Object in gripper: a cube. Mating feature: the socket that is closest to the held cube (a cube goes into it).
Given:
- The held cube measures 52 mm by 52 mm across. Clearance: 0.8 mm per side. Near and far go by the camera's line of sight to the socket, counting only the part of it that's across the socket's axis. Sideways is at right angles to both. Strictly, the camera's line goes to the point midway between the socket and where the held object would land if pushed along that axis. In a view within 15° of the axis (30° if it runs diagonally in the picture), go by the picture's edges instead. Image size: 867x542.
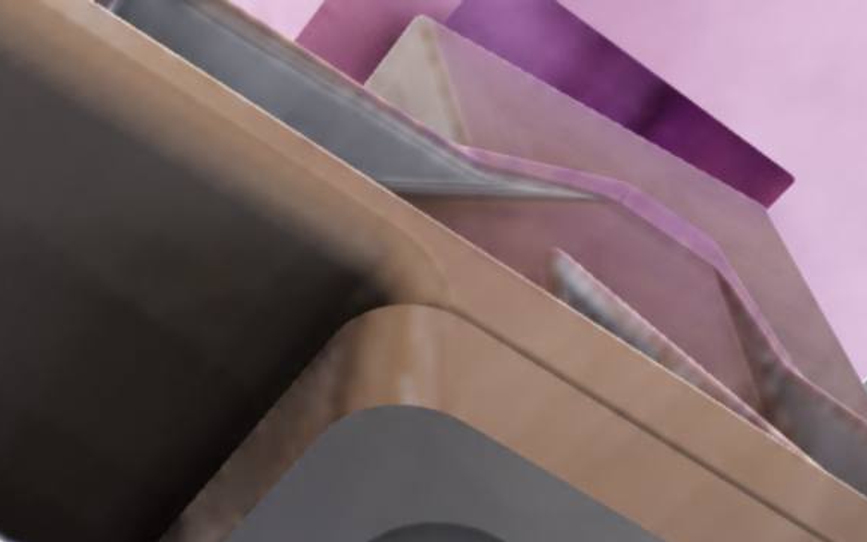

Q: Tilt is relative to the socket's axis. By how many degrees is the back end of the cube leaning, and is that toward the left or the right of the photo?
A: 6°, toward the left.
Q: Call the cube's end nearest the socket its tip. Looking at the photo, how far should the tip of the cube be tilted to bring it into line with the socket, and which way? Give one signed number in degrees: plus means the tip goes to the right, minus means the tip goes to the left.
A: -6°
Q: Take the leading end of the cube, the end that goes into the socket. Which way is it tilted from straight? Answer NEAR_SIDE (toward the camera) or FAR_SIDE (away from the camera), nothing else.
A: NEAR_SIDE
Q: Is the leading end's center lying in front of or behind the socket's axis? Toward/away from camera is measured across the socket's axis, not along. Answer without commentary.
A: in front
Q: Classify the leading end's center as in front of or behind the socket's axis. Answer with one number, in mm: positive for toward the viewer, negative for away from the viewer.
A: 4.0
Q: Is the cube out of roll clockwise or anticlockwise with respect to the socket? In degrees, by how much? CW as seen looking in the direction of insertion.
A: 5° anticlockwise
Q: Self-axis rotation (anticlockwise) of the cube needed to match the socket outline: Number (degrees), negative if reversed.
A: -5
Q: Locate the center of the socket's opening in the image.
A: (511, 245)
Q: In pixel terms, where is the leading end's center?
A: (464, 274)
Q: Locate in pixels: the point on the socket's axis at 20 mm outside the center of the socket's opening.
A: (565, 345)
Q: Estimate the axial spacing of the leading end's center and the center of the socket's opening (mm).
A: 5.6
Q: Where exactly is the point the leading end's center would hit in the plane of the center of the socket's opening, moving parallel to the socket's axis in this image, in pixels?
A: (451, 247)
